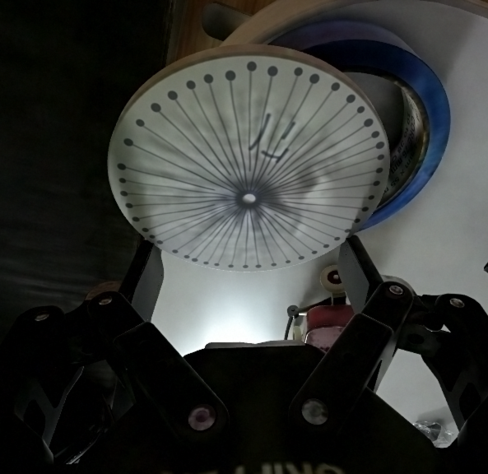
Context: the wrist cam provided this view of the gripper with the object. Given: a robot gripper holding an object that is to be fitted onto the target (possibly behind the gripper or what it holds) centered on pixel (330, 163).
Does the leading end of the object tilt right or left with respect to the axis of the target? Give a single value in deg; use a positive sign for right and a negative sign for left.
0
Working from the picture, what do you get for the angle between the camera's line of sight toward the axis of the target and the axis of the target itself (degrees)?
36
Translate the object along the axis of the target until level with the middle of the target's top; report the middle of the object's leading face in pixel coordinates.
[250, 164]
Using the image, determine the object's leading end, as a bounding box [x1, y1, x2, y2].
[112, 41, 384, 260]
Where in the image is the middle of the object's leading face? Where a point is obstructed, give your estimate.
[250, 183]
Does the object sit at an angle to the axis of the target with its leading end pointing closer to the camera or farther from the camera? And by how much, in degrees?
4° closer
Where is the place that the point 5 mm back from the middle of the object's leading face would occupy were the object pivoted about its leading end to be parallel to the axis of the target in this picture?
[251, 191]
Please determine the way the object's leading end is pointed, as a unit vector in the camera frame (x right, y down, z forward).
[-0.04, -0.76, 0.64]
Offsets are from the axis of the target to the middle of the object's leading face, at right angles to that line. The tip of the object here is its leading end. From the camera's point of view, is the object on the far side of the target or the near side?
The near side
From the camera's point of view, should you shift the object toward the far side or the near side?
The far side
